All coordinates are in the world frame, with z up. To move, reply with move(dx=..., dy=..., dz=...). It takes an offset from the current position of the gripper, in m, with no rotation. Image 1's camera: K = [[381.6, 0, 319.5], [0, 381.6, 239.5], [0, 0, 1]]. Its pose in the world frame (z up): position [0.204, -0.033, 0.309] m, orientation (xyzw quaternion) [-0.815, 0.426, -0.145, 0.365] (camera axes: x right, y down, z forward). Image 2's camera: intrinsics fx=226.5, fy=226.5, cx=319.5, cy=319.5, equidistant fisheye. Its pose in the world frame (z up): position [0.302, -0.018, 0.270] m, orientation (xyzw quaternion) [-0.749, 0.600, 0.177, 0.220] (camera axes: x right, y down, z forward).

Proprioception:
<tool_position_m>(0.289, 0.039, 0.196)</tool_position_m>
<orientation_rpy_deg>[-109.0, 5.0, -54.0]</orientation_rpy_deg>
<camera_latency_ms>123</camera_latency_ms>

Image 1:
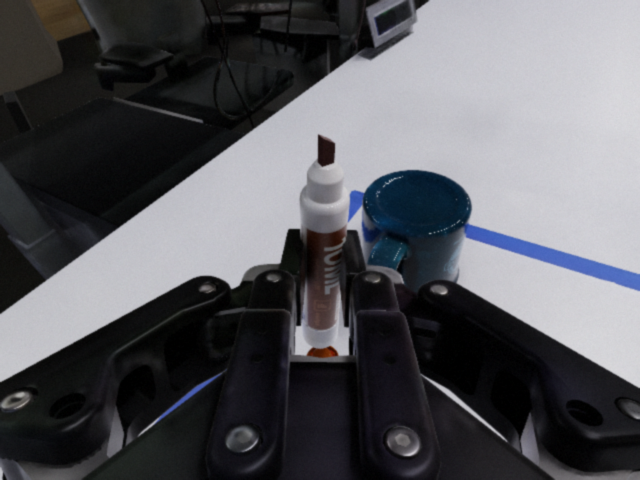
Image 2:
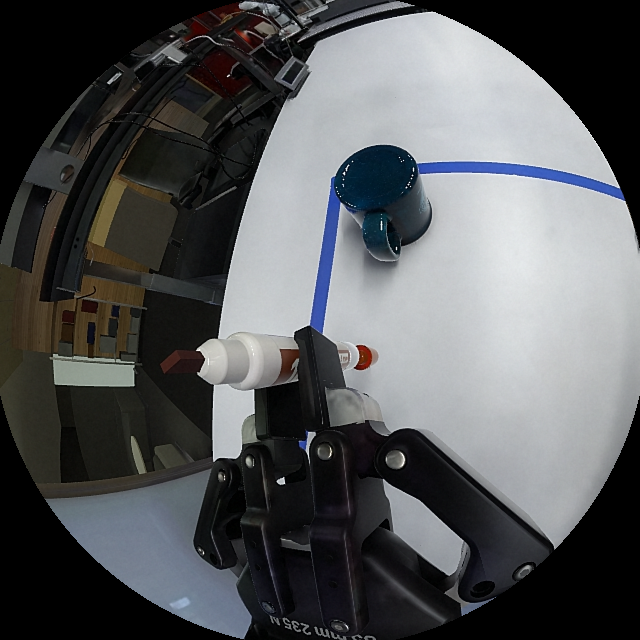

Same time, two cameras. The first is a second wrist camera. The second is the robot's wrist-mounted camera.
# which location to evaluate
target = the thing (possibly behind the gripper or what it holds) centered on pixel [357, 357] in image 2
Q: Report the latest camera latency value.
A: 123 ms
